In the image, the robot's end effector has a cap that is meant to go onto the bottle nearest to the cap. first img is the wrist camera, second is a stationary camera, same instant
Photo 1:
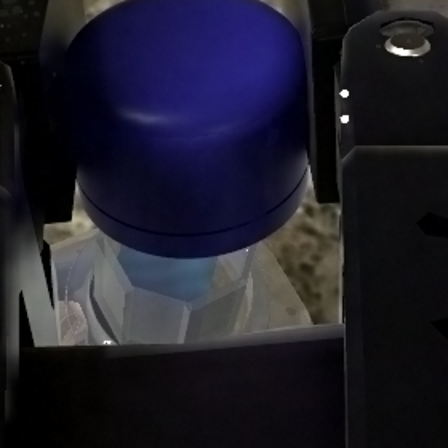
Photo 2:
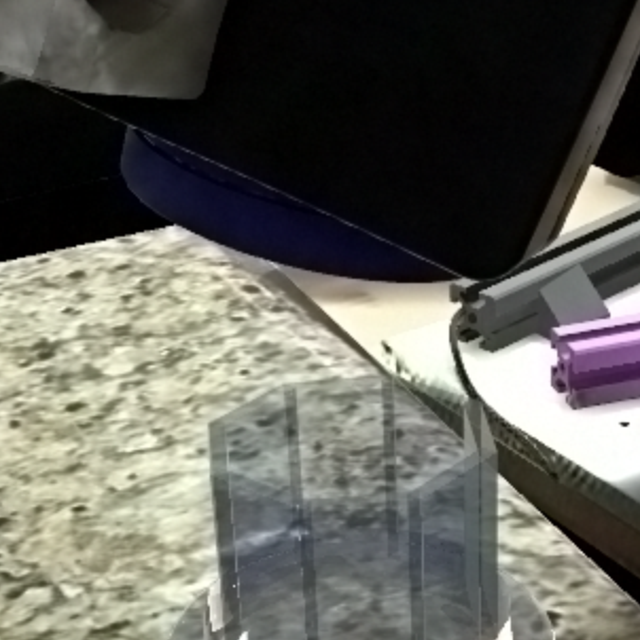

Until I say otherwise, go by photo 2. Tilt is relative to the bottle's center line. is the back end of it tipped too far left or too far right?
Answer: right

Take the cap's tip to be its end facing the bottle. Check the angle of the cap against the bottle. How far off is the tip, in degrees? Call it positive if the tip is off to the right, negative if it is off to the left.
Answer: -17°

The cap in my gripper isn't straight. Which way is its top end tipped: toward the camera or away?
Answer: Away from the camera.

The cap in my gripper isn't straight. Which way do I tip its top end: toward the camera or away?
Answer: Toward the camera.

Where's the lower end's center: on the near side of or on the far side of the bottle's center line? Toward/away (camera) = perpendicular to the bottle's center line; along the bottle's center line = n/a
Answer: far side

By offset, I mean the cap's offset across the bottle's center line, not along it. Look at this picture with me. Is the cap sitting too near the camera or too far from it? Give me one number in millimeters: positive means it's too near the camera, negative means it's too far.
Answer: -0.8 mm

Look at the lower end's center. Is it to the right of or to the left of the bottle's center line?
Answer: left

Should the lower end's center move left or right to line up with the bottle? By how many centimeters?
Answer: right, 0.20 cm
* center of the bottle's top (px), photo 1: (179, 235)
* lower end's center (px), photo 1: (193, 174)
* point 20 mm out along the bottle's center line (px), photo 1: (193, 157)
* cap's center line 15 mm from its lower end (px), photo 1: (185, 81)
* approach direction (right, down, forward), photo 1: [-0.10, 0.61, 0.78]
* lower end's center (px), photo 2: (310, 206)
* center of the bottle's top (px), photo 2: (348, 437)
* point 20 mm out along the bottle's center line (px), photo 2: (336, 197)
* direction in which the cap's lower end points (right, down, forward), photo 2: [-0.19, 0.85, 0.49]
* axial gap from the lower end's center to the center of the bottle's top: 1.92 cm
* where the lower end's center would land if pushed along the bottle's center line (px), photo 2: (323, 434)
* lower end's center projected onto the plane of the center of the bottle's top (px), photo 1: (180, 248)
